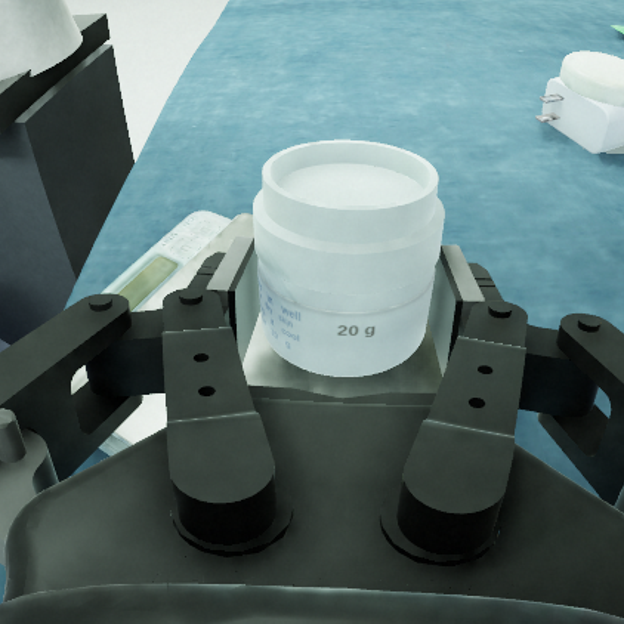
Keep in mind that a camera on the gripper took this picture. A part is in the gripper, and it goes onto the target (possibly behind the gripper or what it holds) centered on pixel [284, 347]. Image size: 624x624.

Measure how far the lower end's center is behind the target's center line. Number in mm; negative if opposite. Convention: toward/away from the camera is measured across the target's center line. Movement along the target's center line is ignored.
+2.6
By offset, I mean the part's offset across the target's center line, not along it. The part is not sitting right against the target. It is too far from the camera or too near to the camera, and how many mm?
Too far from the camera, by 2.6 mm.
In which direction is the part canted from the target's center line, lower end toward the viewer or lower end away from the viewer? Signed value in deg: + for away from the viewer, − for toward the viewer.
-10
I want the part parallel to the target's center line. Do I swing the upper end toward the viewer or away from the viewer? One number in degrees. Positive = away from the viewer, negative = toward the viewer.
-10
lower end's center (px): (343, 324)
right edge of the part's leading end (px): (422, 323)
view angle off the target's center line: 39 deg
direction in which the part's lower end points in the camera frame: [-0.03, 0.90, 0.43]
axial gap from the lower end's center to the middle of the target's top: 7.0 mm
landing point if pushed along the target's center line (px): (343, 339)
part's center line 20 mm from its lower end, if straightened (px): (345, 275)
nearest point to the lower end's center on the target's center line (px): (282, 332)
